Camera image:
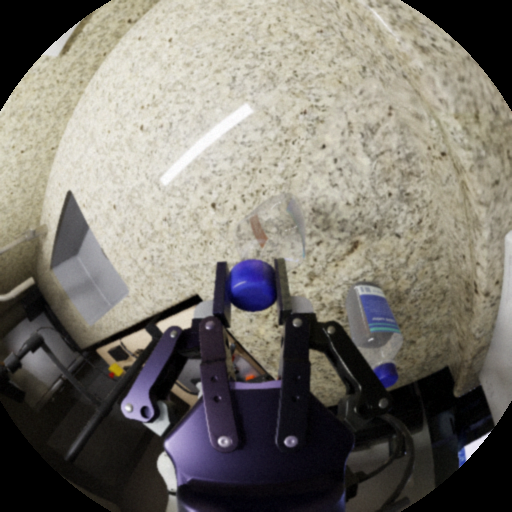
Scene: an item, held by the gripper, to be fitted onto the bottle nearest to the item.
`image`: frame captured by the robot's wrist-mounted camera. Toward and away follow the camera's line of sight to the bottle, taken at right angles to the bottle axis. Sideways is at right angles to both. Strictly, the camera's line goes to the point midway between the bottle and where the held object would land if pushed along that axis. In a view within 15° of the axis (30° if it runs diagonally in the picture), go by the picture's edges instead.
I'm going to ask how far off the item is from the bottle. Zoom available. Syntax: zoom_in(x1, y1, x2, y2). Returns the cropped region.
zoom_in(200, 210, 300, 310)
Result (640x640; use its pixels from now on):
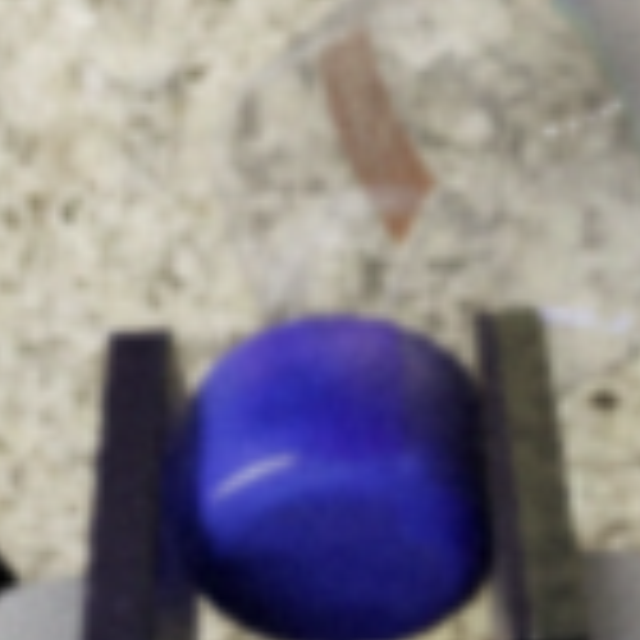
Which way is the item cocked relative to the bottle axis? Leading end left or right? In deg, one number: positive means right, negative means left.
-18
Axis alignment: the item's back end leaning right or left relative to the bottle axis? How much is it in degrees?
Right, 18°
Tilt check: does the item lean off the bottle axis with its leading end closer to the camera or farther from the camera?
Closer
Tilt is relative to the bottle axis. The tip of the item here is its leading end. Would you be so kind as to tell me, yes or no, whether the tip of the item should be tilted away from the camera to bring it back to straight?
Yes
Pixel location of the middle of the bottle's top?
(390,322)
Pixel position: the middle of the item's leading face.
(338,428)
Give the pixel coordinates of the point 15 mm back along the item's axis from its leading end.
(339,539)
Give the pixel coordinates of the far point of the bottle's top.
(344,417)
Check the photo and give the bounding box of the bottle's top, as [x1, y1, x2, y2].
[271, 206, 513, 430]
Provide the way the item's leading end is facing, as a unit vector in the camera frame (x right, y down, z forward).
[-0.02, -0.62, 0.78]
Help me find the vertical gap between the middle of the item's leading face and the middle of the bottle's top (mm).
25.9 mm
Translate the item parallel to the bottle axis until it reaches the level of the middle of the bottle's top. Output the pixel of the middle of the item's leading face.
(391,319)
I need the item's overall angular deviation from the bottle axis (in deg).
20°
